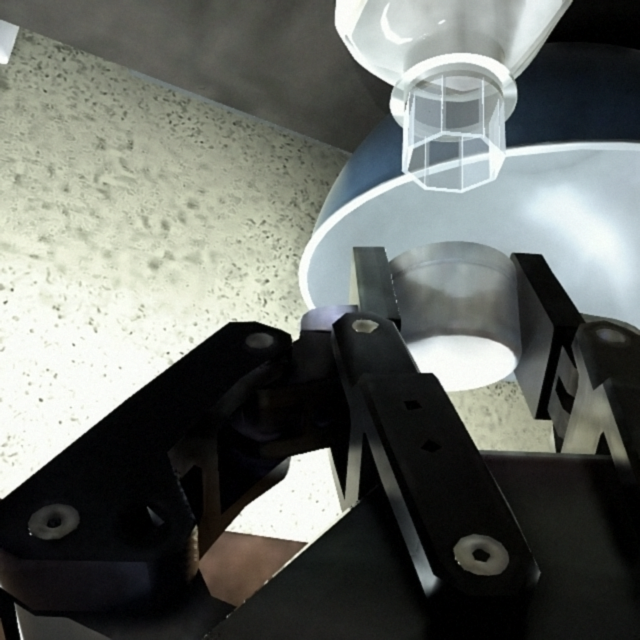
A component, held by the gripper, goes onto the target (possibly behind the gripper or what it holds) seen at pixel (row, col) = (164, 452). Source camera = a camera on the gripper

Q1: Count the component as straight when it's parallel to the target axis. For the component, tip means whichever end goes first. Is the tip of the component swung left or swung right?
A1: It's swung left.
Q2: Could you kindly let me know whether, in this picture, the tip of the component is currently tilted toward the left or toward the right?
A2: The tip is tilted toward the left.
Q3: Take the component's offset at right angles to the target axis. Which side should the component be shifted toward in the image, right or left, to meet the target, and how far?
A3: Right, 1.3 mm
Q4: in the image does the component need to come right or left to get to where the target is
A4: right
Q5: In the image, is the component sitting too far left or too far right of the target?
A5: Left
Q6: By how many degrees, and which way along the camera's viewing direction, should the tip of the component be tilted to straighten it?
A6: 5° toward the camera
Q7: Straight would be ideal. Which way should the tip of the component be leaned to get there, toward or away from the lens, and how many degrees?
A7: Toward the lens, 5°
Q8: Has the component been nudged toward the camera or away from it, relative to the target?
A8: Toward it
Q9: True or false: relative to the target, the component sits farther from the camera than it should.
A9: False
